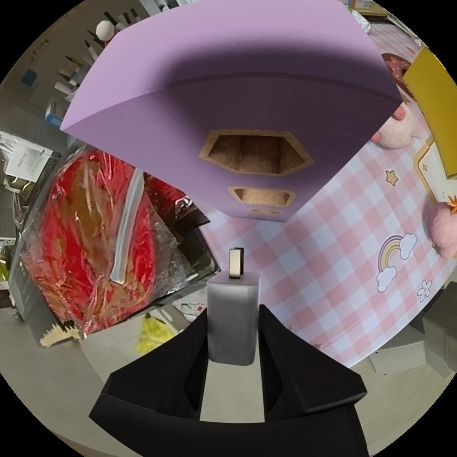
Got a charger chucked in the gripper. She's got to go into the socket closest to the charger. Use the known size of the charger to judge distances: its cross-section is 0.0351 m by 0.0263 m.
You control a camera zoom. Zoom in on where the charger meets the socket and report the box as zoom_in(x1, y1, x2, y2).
zoom_in(80, 140, 350, 410)
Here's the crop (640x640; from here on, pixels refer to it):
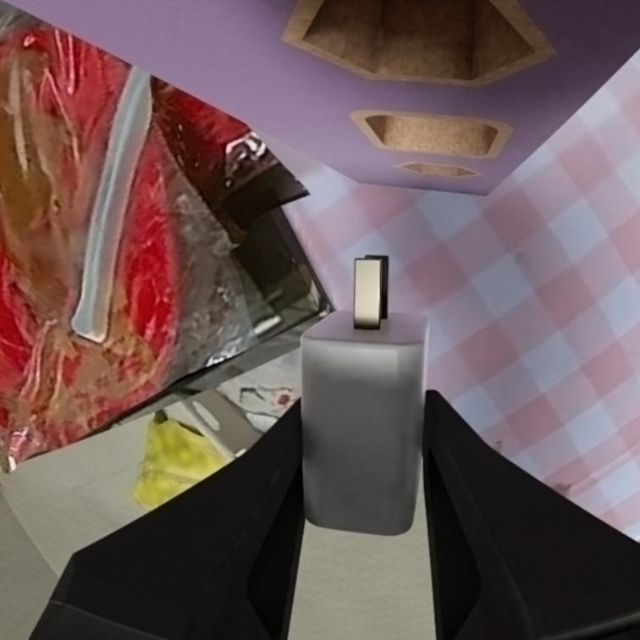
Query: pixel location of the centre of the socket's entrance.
(433, 138)
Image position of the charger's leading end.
(372, 256)
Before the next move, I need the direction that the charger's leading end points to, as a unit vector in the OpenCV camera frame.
[0.01, -1.00, 0.05]
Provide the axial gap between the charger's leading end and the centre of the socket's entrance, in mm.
28.5 mm
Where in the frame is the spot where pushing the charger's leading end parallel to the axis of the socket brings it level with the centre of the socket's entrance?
(386, 135)
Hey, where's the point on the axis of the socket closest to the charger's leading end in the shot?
(420, 262)
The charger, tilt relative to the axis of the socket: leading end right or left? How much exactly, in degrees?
left, 6 deg
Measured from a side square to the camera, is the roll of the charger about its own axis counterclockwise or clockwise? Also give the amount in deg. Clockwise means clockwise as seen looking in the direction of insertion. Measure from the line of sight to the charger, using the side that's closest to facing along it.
counterclockwise, 9 deg
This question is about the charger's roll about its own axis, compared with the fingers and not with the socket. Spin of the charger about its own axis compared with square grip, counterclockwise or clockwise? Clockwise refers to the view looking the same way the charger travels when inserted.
counterclockwise
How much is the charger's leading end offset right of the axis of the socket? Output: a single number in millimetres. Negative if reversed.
-11.0
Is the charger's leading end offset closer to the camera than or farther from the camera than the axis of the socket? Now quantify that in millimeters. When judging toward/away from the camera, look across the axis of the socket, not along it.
farther, 2.3 mm
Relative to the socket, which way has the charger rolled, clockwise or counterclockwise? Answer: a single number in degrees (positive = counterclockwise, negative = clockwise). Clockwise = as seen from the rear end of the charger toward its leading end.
0
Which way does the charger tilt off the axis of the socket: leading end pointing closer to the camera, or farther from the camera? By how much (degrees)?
farther, 1 deg
